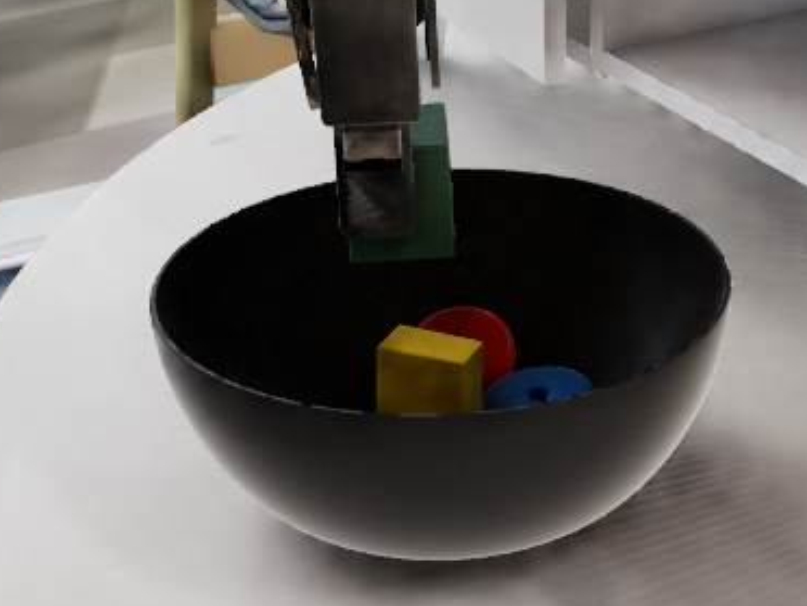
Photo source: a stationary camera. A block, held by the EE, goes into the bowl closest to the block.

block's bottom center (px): (401, 236)
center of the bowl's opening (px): (444, 278)
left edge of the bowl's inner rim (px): (156, 290)
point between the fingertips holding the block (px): (377, 209)
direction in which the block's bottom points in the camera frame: [0.00, 0.91, 0.42]
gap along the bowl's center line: 5.8 mm
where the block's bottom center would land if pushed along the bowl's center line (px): (402, 253)

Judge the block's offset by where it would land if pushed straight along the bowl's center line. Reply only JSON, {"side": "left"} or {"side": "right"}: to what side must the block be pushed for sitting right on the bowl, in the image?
{"side": "right"}

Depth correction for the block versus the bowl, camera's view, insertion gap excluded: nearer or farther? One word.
nearer

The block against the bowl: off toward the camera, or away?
away

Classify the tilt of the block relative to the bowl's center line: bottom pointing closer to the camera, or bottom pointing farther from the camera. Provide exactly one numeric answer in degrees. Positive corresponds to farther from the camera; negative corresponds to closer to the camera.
-1
